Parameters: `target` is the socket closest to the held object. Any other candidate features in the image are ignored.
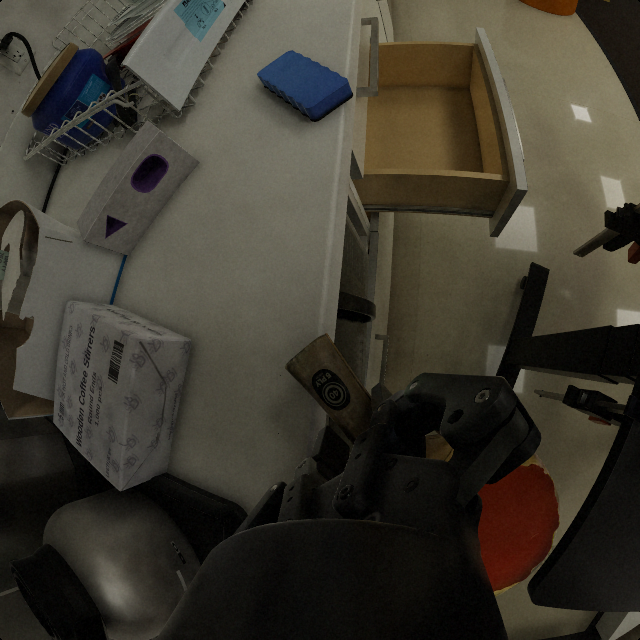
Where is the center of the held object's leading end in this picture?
[305, 349]
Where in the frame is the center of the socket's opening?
[149, 173]
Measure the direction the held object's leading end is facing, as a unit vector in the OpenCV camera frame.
[-0.60, -0.78, 0.16]
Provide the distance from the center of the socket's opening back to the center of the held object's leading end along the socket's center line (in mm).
242.7 mm
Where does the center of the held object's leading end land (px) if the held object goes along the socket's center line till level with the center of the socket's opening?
[149, 173]
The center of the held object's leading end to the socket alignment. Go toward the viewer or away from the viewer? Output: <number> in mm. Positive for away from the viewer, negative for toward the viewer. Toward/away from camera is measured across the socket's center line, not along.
0.2
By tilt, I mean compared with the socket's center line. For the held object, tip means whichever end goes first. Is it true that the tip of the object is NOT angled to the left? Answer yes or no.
yes
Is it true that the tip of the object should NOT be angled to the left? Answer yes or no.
no
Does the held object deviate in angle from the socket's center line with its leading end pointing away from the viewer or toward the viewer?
Toward
